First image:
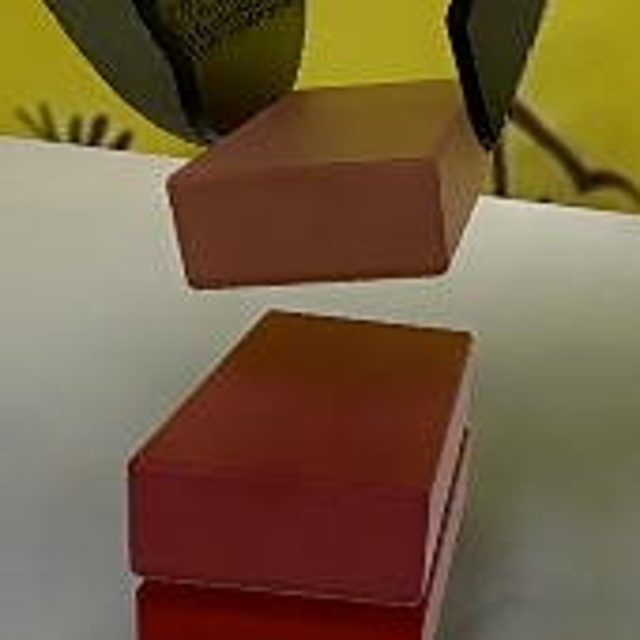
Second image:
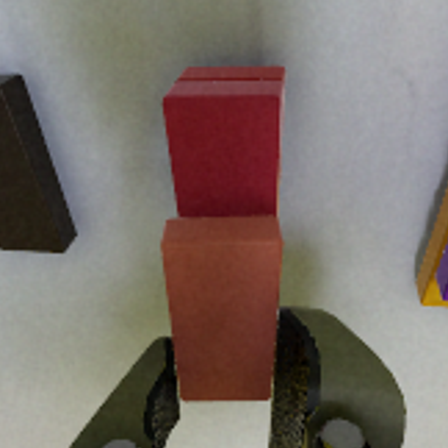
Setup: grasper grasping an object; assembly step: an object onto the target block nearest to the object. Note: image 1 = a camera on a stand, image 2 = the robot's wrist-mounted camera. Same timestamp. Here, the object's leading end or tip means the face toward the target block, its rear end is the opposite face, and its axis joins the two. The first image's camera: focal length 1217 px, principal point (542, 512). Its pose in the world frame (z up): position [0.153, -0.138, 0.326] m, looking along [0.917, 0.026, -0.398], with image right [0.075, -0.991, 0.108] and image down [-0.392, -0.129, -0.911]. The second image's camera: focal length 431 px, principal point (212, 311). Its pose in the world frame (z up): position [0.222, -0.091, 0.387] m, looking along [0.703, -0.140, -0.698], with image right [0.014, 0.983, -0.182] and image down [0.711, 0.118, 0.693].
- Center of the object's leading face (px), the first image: (364, 218)
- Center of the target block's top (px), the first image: (332, 382)
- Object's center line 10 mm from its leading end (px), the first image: (353, 139)
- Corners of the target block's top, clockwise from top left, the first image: (263, 305), (476, 329), (433, 495), (117, 461)
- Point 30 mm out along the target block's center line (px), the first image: (343, 115)
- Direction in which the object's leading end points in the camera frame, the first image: [0.07, 0.88, 0.46]
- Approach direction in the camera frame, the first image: [-0.11, 0.91, 0.40]
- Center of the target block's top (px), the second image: (225, 208)
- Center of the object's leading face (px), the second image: (223, 305)
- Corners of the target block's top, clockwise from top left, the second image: (158, 96), (282, 95), (274, 291), (186, 285)
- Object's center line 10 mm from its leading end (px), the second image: (223, 328)
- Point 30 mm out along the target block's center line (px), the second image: (204, 275)
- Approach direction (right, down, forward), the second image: [0.18, -0.69, 0.70]
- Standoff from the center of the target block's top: 14.7 mm
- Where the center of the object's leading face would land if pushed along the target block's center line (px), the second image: (230, 274)
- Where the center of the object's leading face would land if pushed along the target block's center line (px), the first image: (359, 327)

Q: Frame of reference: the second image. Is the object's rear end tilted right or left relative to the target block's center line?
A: Right

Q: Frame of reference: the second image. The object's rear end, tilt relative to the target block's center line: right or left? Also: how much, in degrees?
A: Right, 9°

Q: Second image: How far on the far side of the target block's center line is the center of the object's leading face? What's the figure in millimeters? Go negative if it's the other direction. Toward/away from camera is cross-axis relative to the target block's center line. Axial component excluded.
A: 23.3

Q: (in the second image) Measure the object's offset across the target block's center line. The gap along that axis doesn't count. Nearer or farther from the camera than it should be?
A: farther

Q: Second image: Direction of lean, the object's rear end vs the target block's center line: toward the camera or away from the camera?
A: Toward

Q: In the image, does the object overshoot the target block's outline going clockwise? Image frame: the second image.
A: Yes.

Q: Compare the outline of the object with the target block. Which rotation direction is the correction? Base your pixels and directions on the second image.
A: Counterclockwise

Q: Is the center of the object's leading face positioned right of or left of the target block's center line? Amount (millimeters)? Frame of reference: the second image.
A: Right, 6.9 mm

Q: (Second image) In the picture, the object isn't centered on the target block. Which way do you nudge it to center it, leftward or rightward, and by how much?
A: Leftward, 6.9 mm
